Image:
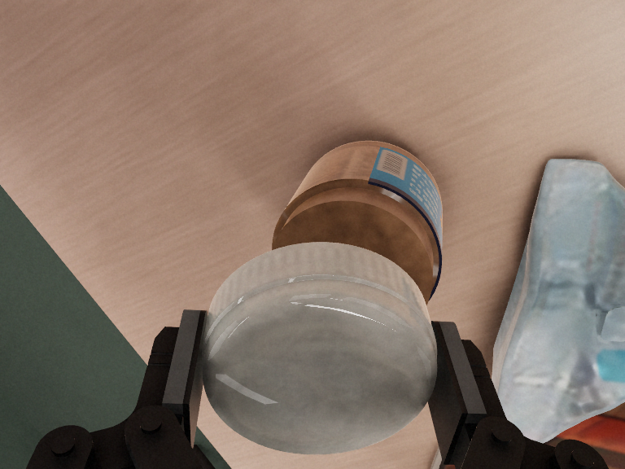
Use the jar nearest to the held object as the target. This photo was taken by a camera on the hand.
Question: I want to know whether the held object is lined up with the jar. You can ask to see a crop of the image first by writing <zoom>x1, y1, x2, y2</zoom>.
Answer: <zoom>150, 79, 540, 469</zoom>
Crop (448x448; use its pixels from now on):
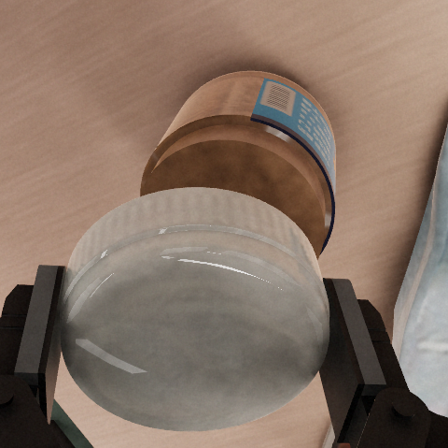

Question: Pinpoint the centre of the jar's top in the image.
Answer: (228, 227)

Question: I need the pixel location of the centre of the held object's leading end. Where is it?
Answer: (192, 287)

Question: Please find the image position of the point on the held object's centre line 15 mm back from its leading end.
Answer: (194, 329)

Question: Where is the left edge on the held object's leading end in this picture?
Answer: (66, 270)

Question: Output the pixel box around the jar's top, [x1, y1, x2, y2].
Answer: [137, 139, 324, 304]

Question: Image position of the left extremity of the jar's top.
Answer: (138, 197)

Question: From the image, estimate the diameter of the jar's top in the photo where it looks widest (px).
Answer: 189 px

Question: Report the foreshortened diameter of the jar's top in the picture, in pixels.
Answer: 161 px

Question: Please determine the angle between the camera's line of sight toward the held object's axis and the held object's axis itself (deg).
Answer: 45 degrees

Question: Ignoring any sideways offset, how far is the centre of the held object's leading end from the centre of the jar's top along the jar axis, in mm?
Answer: 38 mm

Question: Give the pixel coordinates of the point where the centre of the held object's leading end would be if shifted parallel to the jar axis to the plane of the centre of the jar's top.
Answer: (215, 221)

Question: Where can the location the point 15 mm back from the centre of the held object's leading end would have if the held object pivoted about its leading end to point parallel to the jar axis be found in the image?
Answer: (181, 321)

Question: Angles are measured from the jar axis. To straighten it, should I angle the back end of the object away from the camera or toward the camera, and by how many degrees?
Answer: Toward the camera, 6 degrees

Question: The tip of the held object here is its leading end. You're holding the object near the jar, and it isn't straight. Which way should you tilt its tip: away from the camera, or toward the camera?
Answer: away

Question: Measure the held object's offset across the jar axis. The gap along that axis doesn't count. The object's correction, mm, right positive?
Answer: 5 mm

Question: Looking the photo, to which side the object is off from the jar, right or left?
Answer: Left
